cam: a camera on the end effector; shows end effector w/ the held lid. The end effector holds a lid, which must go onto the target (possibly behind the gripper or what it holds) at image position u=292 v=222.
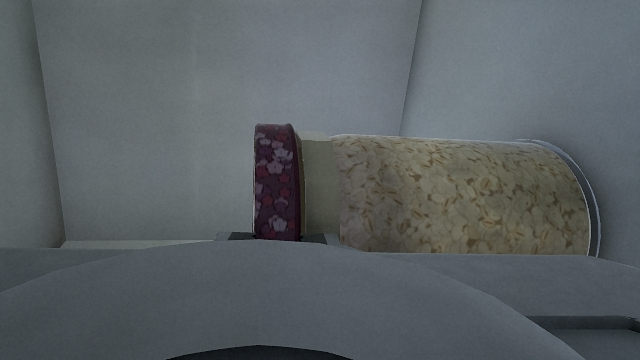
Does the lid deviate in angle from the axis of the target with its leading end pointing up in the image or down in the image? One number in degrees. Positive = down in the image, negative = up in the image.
-0.8
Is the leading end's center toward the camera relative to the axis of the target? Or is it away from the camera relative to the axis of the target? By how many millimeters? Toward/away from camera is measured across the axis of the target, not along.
Hard to tell from this view: probably between 4.0 mm toward and 15.0 mm away. I'd look again from closer, or from another side.
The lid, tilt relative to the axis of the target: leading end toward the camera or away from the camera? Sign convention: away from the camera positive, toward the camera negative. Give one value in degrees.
-0.7
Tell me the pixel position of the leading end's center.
(288, 223)
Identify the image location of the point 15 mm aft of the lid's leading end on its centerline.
(259, 223)
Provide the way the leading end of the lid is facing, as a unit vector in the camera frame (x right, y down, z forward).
[0.98, 0.02, 0.18]
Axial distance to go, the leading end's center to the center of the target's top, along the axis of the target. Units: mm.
1.7 mm
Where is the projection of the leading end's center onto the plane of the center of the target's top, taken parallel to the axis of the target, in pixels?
(291, 223)
